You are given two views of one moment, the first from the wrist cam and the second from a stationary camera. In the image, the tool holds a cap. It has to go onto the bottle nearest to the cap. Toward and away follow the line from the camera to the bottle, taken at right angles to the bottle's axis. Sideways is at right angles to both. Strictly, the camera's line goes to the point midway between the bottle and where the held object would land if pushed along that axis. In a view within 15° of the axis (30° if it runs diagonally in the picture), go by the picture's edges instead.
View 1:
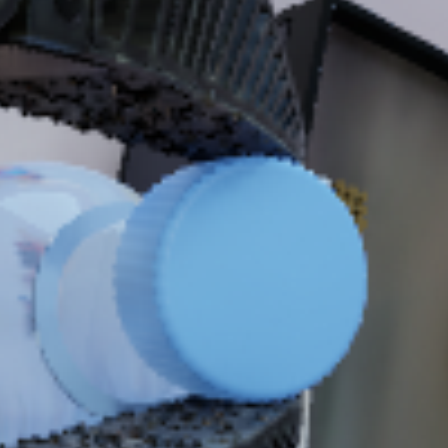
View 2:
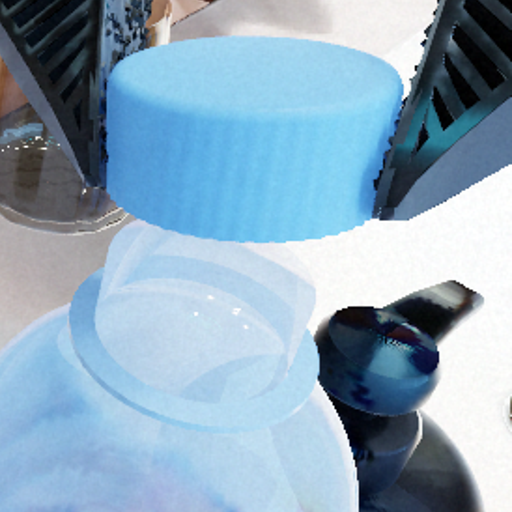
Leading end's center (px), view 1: [219, 279]
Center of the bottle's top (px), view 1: [171, 300]
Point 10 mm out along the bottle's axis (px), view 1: [209, 285]
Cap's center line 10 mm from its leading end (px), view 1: [253, 279]
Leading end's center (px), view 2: [239, 185]
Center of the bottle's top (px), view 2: [210, 271]
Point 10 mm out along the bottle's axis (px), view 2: [230, 206]
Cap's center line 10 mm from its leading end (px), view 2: [246, 101]
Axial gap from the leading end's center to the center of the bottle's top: 0.0129 m
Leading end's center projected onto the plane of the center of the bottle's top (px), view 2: [212, 270]
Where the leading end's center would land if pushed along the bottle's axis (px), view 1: [168, 298]
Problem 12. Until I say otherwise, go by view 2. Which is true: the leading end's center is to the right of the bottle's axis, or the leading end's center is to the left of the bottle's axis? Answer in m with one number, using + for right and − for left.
0.0003
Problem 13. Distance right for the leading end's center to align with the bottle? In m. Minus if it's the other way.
-0.0003
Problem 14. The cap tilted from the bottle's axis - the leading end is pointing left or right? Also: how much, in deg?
Right, 11 degrees
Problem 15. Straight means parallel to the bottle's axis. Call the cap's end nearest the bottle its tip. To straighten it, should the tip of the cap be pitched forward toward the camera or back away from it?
The tip should be pitched back away from the camera.
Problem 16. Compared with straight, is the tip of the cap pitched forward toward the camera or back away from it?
The tip is pitched forward toward the camera.
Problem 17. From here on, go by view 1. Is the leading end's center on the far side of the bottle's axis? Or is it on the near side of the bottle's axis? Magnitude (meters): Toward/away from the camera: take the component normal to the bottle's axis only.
Near side, 0.0003 m
